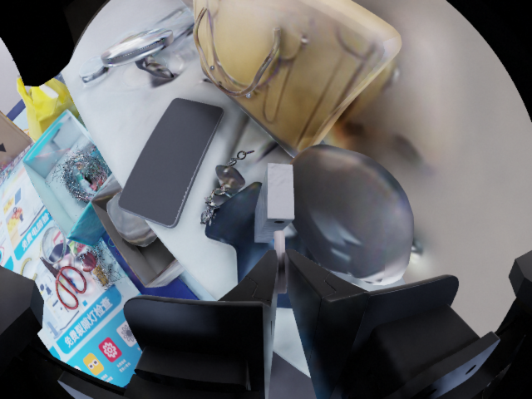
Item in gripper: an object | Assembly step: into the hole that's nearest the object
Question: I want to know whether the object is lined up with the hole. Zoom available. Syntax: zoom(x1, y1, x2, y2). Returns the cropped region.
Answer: zoom(230, 190, 330, 290)
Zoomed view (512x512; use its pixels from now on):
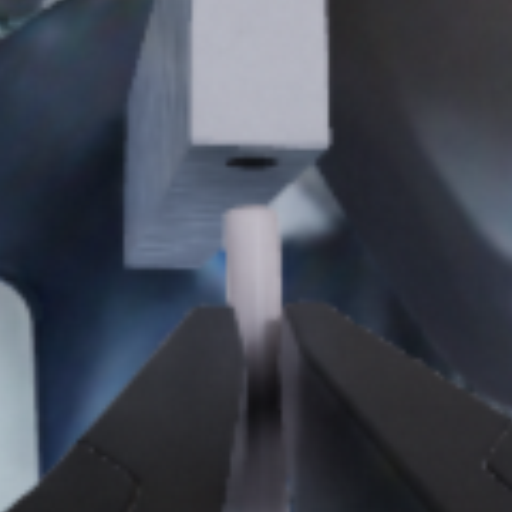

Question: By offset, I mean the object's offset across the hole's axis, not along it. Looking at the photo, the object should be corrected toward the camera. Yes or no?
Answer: No

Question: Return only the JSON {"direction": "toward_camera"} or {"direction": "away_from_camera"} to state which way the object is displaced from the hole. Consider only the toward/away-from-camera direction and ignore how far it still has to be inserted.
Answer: {"direction": "toward_camera"}

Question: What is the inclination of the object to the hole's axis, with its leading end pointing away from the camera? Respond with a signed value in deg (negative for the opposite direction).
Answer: +5

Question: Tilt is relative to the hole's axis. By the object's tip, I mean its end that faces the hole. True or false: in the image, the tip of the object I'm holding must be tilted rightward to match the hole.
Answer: True

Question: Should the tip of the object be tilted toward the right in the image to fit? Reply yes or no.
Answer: yes

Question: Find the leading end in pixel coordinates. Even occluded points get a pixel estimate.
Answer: [251, 211]

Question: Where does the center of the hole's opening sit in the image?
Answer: [252, 163]

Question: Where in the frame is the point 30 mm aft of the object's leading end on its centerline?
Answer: [259, 502]

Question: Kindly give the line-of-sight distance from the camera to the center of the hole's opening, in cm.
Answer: 12.5 cm

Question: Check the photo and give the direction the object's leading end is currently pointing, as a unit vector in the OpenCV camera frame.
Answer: [-0.01, -0.92, 0.40]

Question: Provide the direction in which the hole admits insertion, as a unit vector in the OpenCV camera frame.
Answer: [0.01, -0.95, 0.32]

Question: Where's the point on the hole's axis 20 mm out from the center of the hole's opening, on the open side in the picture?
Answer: [253, 345]

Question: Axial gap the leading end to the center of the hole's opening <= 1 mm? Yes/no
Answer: no

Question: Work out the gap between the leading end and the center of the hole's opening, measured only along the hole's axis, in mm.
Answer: 6.3 mm

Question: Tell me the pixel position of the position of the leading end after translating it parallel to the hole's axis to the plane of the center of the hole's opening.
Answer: [251, 152]

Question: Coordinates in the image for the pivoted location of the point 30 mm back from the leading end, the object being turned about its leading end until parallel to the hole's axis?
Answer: [250, 501]

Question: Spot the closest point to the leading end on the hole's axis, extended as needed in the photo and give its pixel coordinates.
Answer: [253, 219]
